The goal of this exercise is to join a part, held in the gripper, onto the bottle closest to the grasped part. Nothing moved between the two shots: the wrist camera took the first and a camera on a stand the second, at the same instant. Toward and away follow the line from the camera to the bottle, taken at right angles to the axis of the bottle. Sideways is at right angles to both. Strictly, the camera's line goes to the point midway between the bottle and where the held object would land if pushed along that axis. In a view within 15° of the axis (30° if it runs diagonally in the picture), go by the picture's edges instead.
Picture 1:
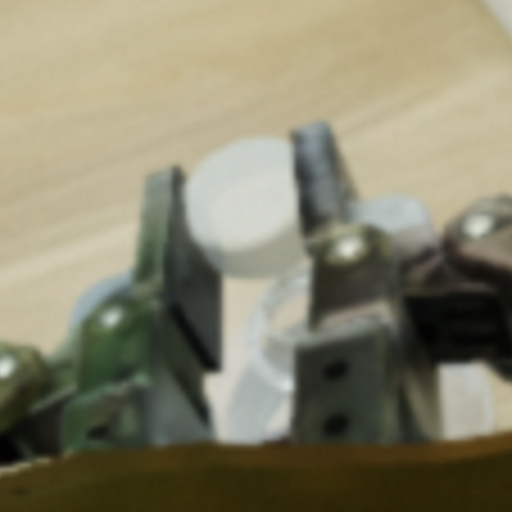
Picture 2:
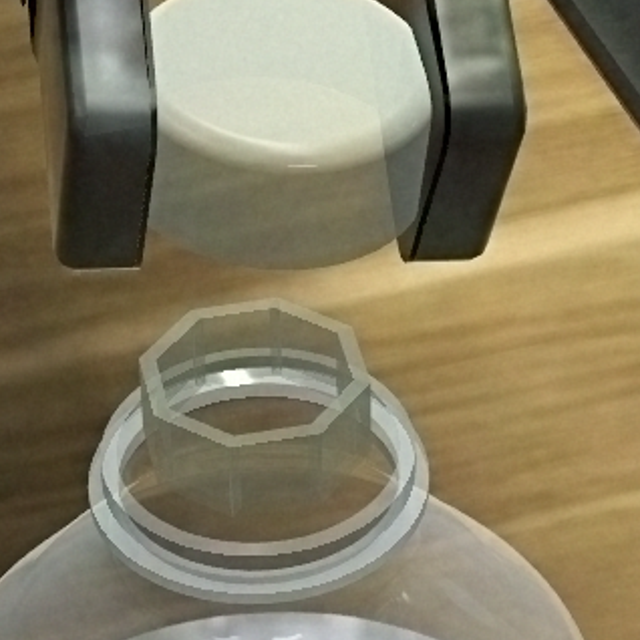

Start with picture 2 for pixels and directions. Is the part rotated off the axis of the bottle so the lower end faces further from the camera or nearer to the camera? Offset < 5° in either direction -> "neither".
neither

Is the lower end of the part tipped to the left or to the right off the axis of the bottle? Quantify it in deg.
Left, 6°

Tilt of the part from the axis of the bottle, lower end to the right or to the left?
Left

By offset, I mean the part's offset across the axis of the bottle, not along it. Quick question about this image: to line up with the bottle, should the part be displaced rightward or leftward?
It should be displaced leftward.

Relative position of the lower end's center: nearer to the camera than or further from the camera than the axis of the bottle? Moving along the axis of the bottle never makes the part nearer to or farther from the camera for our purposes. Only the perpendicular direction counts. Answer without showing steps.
Nearer

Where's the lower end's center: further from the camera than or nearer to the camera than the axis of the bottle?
Nearer

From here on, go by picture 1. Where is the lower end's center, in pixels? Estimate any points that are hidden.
[265, 223]

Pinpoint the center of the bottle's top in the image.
[304, 303]

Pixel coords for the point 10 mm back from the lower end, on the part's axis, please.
[246, 192]

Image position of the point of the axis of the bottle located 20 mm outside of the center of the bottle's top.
[281, 251]

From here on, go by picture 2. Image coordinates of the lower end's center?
[271, 170]

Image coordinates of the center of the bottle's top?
[254, 370]

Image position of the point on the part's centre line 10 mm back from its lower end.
[281, 71]

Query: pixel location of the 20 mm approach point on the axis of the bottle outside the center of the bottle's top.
[248, 184]

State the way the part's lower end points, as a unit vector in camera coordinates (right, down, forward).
[-0.12, 0.81, 0.58]

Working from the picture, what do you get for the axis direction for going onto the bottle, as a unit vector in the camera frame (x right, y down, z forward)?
[-0.02, 0.83, 0.56]

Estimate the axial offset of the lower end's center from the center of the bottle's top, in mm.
24 mm

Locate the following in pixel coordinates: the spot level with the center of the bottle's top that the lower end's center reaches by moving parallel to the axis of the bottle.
[277, 399]

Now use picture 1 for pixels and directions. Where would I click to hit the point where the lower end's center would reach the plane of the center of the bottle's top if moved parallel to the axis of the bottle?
[294, 288]
